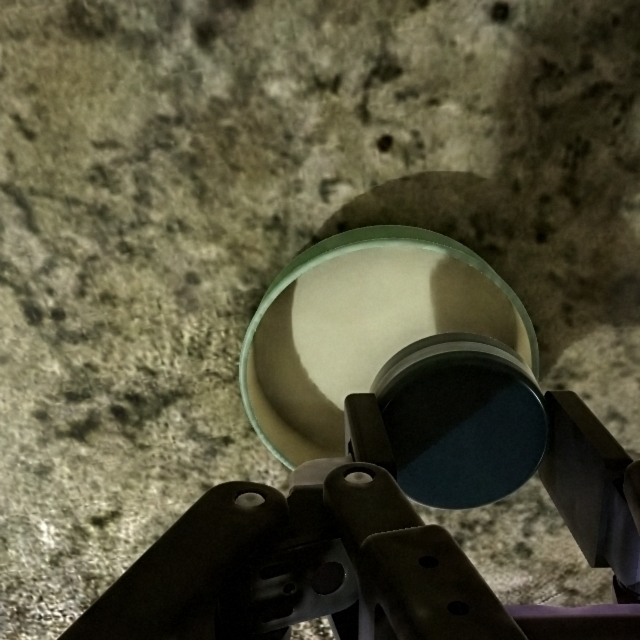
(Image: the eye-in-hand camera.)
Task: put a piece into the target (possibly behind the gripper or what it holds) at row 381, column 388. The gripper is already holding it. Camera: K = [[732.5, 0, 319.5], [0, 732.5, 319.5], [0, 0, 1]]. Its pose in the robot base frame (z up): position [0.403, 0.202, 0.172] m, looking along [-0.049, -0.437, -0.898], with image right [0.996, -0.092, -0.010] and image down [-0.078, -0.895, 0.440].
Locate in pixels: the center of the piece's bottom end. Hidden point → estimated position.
(451, 407)
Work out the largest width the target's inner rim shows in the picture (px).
287
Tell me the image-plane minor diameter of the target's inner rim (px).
245
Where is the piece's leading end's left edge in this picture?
(367, 424)
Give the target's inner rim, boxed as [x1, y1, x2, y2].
[247, 247, 531, 494]
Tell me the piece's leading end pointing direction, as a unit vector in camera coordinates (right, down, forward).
[0.01, -0.43, 0.90]
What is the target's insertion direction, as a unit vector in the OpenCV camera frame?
[0.01, -0.44, 0.90]
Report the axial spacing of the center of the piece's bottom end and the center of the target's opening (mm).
9
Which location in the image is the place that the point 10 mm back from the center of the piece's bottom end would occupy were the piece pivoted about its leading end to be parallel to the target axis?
(458, 432)
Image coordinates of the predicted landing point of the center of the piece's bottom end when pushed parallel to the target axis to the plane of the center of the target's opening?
(446, 388)
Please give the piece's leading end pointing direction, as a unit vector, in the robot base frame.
[0.00, -0.02, -1.00]
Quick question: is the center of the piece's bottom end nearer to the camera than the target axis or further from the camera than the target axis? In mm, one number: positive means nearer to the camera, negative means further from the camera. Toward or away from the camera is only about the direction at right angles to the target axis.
-5
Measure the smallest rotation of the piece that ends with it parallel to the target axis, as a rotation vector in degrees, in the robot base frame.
[1, 0, 0]
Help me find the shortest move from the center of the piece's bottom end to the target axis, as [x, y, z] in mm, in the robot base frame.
[-14.0, 3.3, 0.0]
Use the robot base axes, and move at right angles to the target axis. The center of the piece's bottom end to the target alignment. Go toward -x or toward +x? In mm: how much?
14 mm -x
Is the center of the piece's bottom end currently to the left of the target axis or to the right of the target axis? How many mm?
13 mm right
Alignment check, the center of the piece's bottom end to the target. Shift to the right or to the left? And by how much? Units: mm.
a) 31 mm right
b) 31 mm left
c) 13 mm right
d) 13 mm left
d
